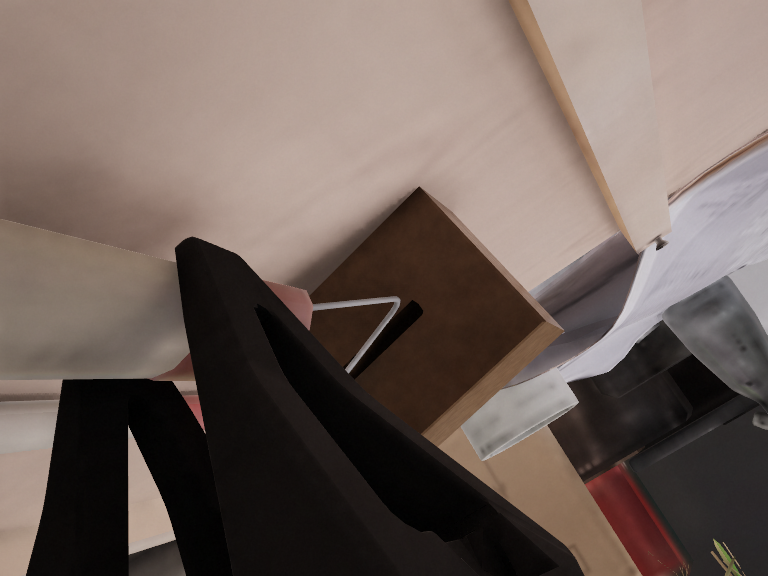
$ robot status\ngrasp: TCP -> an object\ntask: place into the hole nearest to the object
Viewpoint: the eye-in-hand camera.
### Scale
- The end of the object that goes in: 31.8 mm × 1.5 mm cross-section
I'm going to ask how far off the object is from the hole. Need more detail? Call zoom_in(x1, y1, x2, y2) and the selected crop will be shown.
zoom_in(280, 240, 480, 440)
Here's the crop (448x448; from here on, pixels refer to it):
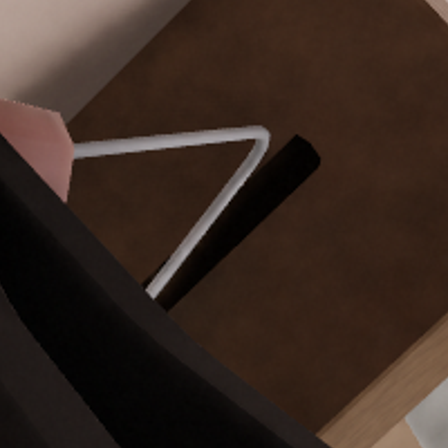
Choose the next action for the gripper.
Roll the object 8° clockwise, as seen from its back end. Then guide it straight in.
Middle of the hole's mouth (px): [209, 244]
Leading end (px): [198, 234]
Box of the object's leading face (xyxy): [126, 141, 272, 327]
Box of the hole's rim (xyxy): [97, 130, 325, 356]
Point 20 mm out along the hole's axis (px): [146, 235]
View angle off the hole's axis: 21°
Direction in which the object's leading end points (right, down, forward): [0.36, 0.11, 0.93]
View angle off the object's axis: 22°
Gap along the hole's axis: 2.5 mm
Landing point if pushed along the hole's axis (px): [205, 235]
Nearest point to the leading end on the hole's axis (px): [202, 243]
